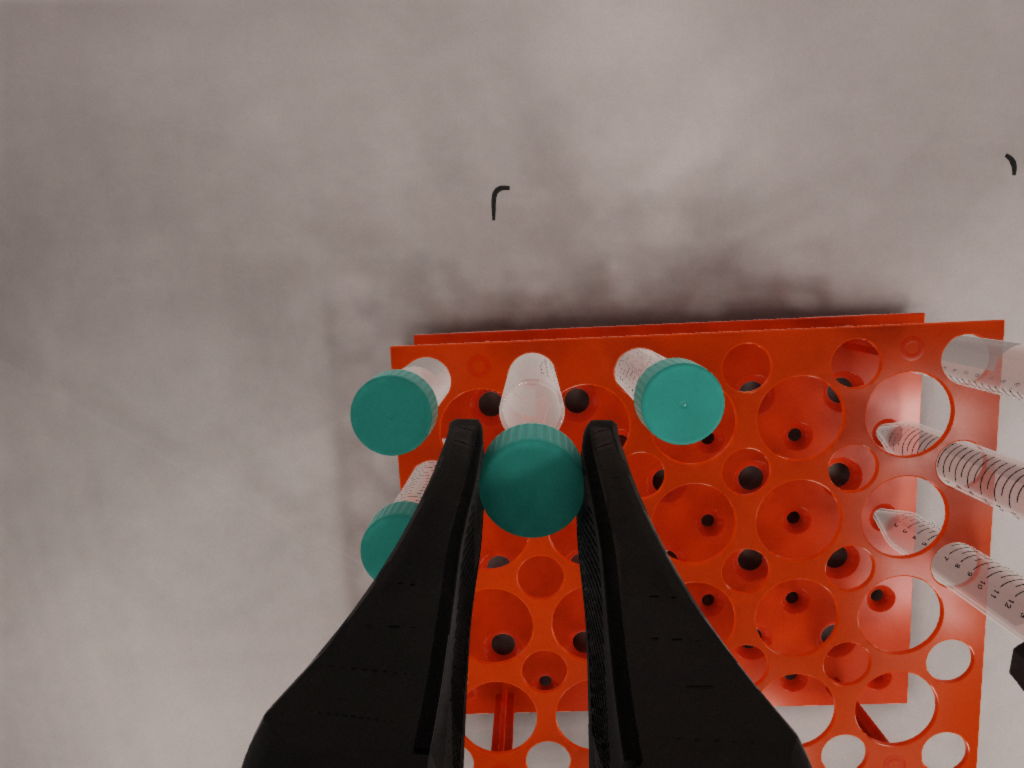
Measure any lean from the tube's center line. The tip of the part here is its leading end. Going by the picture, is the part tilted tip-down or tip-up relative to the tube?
tip-up
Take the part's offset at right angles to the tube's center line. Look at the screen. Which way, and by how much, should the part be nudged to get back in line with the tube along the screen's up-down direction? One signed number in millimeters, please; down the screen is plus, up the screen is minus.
-7.2 mm
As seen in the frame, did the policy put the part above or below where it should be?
Below
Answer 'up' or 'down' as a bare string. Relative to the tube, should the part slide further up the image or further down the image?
up
